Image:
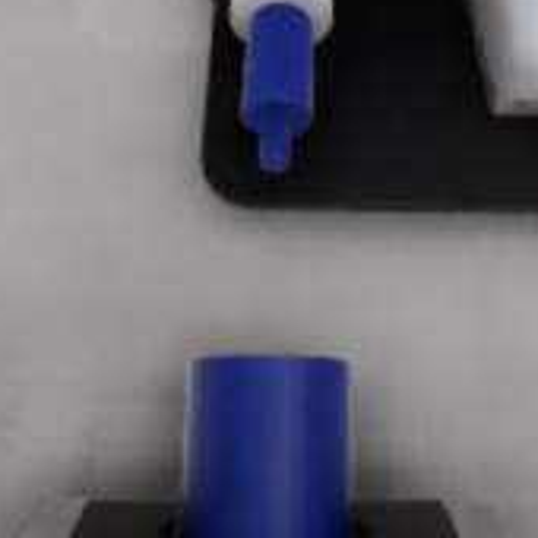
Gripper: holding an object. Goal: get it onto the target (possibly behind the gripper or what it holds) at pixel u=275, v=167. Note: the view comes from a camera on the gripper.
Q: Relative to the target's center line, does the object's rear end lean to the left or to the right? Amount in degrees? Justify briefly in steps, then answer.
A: Leading end at x=269, y=363
10 mm back along its center line: x=268, y=463
If it were straight, that would be at x=267, y=462
The difference has a component of 0.8 px to the right
At about 9.15 px/mm, that's 0.8 / 9.15 = 0.1 mm
Its rear end leans asin(0.1 / 10) = 1° that way, so its leading end points to the left
So: 1° right
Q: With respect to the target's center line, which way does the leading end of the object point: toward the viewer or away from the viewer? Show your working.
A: If it were straight, the object would be seen about 75° from end-on
It's seen about 85° from end-on
Its rear end leans 85 - 75 = 10° away from the viewer, so its leading end points toward the viewer
So: toward
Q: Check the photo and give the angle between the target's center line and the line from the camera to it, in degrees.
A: 61
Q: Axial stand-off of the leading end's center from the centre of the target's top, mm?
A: 27.1 mm
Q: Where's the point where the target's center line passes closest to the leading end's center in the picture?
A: x=270, y=368
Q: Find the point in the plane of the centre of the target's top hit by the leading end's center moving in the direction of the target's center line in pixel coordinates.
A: x=274, y=160
